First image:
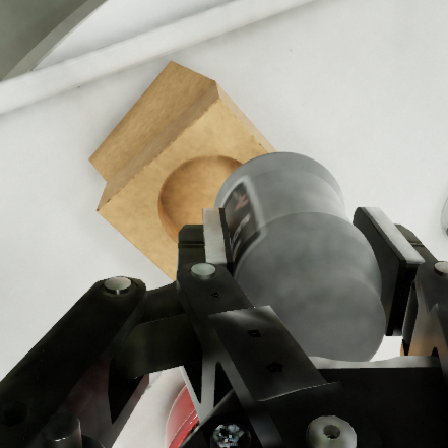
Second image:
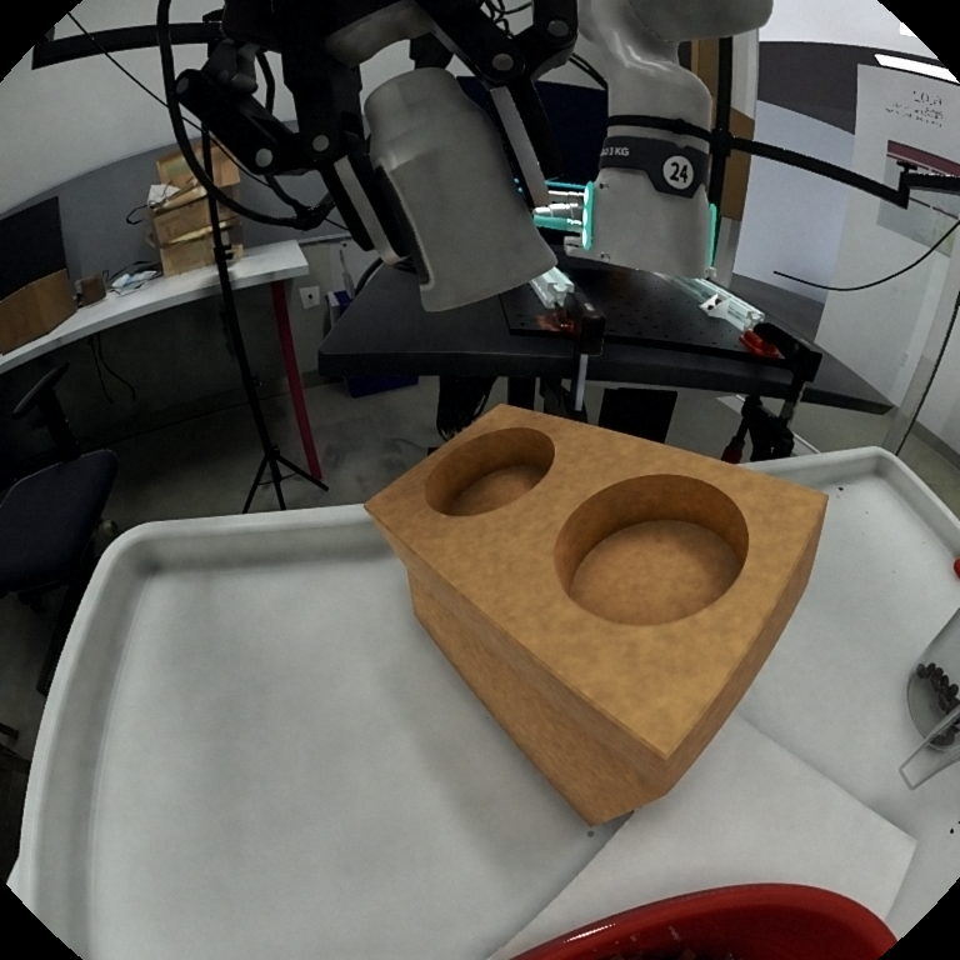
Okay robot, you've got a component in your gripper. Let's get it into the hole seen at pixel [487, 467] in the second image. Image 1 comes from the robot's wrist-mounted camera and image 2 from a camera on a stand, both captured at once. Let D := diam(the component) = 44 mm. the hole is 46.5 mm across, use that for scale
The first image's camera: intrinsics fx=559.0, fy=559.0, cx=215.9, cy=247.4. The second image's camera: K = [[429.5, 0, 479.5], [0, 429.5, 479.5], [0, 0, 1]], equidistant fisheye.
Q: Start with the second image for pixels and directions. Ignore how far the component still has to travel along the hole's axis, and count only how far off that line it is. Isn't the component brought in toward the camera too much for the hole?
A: No
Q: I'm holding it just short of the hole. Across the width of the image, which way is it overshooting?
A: To the right.
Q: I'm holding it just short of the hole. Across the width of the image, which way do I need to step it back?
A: To the left.
